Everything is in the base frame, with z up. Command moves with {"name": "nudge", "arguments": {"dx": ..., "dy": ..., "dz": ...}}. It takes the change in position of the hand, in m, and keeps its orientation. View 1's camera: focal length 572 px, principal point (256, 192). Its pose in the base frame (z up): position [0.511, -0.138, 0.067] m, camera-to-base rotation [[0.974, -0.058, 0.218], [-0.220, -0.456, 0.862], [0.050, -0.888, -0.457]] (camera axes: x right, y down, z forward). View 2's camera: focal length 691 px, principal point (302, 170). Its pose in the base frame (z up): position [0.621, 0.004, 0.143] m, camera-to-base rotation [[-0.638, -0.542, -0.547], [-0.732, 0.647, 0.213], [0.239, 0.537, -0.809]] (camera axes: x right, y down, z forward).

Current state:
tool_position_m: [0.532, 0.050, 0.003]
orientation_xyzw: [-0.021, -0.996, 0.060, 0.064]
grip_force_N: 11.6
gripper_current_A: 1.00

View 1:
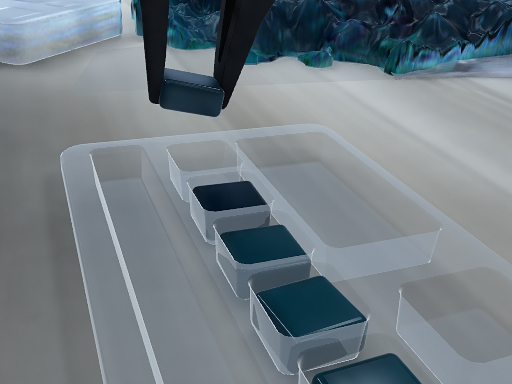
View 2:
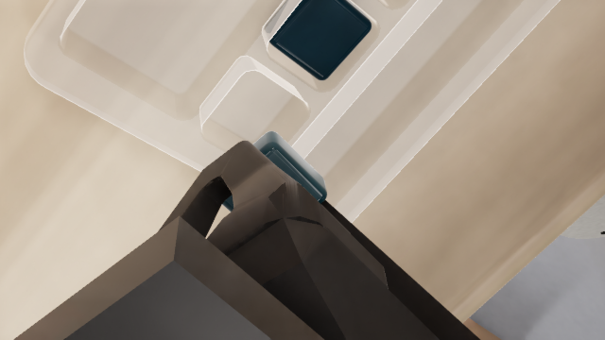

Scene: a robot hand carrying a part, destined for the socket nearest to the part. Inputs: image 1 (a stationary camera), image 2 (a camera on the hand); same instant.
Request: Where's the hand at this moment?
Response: [0.532, 0.050, 0.003]

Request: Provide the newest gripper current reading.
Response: 1.00 A
